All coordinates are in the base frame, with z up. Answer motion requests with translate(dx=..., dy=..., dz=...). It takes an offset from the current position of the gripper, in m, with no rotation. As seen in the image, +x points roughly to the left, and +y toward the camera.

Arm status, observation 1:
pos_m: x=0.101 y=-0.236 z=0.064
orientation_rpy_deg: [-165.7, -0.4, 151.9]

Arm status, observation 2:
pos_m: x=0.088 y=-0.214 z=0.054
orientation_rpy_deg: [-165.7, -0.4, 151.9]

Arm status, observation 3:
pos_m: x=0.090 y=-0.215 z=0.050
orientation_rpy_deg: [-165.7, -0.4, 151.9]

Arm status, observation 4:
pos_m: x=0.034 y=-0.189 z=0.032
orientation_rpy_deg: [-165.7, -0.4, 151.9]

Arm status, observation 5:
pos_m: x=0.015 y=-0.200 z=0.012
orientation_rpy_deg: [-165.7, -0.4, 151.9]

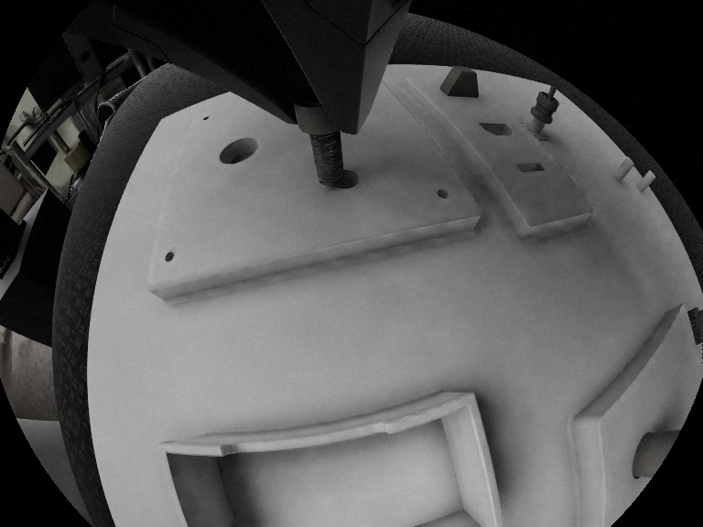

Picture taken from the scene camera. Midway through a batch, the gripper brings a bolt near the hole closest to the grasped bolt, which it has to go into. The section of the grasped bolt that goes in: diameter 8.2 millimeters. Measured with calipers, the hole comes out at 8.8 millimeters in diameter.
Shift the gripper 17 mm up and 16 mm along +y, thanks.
translate(dx=0.000, dy=0.016, dz=0.017)

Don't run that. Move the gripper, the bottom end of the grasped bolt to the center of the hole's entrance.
translate(dx=-0.004, dy=-0.001, dz=-0.003)

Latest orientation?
[-165.7, -0.4, 151.9]
